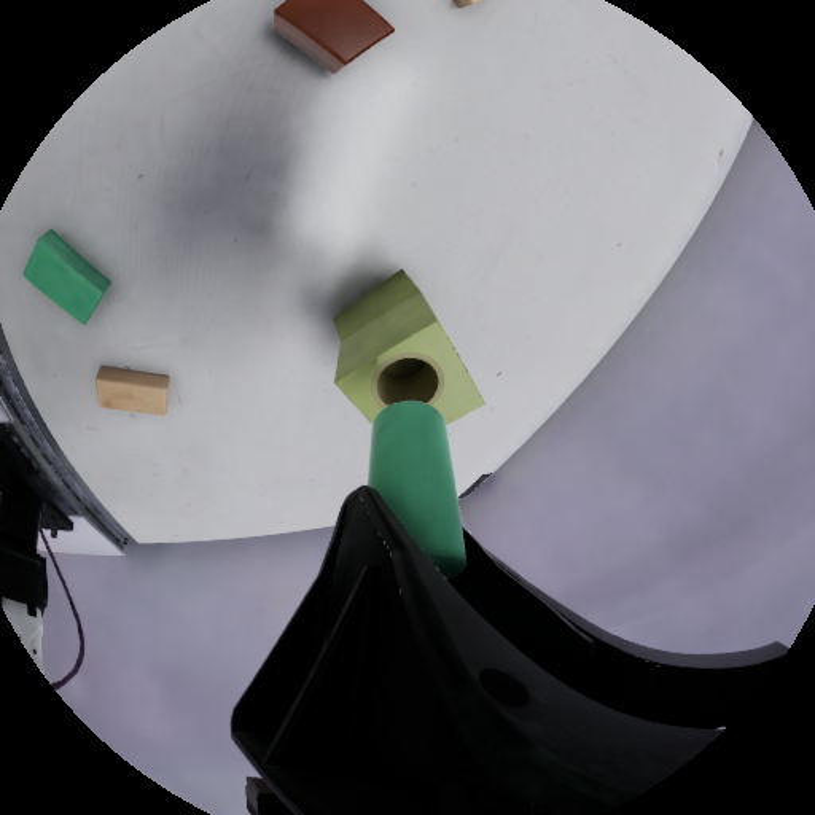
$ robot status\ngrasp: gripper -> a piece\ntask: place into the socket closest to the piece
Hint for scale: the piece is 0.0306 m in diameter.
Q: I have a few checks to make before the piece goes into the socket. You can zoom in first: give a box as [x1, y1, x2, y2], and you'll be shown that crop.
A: [230, 300, 570, 640]
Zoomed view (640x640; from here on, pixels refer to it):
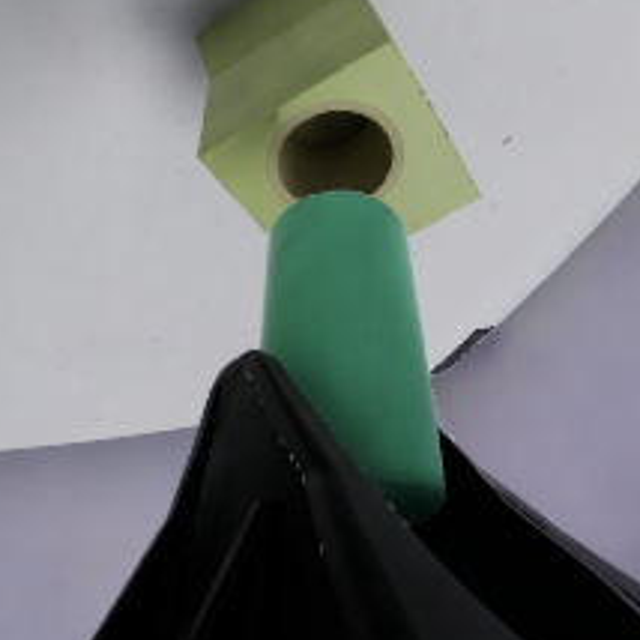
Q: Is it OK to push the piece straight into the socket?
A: No. Tilt the piece's back end 6° right and 2° closer to the camera, pivoting on its leading end. Move the piece 3.5 mm right and 6.2 mm farther from the camera. Then guide it straight in.
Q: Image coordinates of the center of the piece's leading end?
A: (337, 240)
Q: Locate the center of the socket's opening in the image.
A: (335, 162)
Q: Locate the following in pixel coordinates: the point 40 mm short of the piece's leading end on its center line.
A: (343, 397)
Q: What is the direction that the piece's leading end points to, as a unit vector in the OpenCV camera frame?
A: [-0.02, -0.64, 0.77]
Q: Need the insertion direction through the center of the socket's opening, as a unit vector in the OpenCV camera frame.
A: [-0.12, -0.59, 0.80]
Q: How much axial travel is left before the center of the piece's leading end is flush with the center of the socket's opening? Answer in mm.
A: 40.6 mm
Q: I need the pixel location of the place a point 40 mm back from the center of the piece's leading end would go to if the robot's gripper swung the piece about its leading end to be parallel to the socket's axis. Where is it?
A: (365, 388)
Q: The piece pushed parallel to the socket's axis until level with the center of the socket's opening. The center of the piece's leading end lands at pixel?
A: (319, 146)
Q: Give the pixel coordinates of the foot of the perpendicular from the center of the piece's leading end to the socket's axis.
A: (356, 257)
